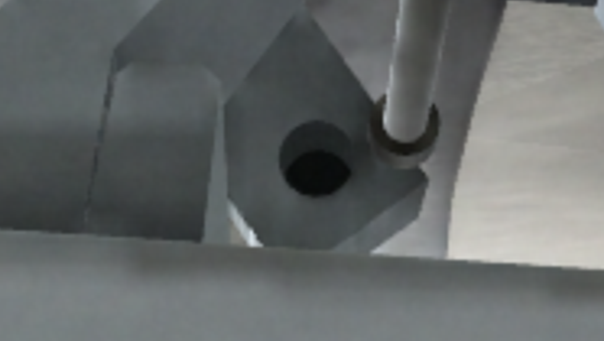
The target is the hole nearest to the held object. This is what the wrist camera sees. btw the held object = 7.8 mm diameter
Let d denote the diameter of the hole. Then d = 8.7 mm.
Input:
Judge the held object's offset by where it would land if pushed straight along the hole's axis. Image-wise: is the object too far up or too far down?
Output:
Too far up
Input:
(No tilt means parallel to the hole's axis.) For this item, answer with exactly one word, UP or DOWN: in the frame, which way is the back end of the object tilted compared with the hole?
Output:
UP
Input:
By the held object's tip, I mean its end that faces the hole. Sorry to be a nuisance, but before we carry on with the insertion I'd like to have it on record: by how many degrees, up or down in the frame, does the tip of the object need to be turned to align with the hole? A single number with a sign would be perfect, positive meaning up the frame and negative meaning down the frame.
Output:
+8°
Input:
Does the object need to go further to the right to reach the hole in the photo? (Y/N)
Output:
N
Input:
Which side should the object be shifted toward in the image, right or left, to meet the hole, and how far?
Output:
Left, 9.8 mm
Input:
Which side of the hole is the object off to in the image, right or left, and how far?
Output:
Right, 9.8 mm
